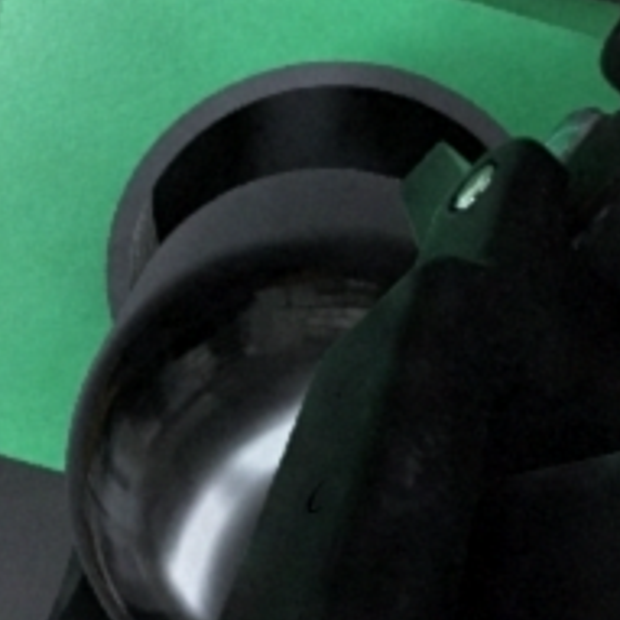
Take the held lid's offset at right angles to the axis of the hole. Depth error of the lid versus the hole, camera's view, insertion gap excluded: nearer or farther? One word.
farther

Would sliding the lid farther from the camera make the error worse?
Yes

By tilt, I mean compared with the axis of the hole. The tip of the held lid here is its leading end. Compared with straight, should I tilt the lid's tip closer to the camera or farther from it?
Closer to the camera.

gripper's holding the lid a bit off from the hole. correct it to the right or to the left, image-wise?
to the right
